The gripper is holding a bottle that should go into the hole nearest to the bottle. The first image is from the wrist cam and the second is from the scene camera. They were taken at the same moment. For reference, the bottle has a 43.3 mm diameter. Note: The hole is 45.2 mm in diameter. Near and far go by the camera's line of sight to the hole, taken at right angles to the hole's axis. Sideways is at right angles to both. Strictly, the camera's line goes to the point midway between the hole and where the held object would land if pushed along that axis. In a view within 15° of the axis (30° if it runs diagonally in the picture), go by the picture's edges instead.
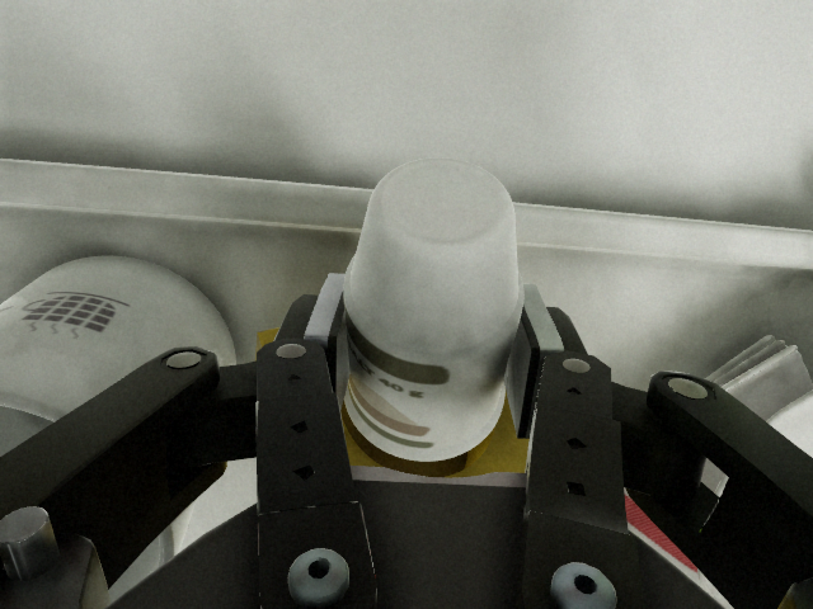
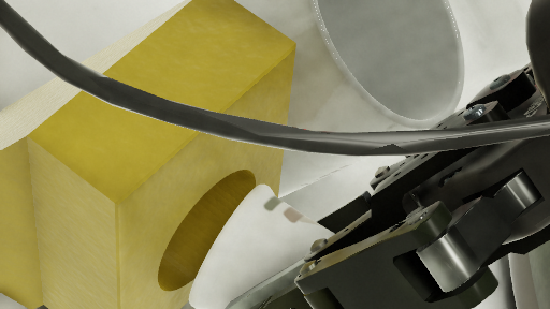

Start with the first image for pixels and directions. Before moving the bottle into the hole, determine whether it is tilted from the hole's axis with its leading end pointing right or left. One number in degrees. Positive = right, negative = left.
11.2

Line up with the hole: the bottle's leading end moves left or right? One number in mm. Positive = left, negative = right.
-0.6

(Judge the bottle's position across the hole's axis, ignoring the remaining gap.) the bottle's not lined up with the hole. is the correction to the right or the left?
to the right
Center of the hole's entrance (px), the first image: (419, 399)
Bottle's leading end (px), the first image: (423, 387)
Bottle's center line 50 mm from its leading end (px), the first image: (435, 267)
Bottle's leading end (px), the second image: (226, 243)
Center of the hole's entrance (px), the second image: (207, 230)
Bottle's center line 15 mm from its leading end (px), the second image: (268, 268)
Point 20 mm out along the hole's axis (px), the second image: (257, 268)
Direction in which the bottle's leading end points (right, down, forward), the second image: [-0.85, -0.50, 0.16]
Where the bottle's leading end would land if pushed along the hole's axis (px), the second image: (208, 230)
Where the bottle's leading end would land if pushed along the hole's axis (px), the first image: (417, 398)

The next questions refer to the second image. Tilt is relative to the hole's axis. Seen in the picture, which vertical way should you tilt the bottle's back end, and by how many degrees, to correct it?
Down, 5.7°

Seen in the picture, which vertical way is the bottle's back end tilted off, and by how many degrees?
Up, 5.7°
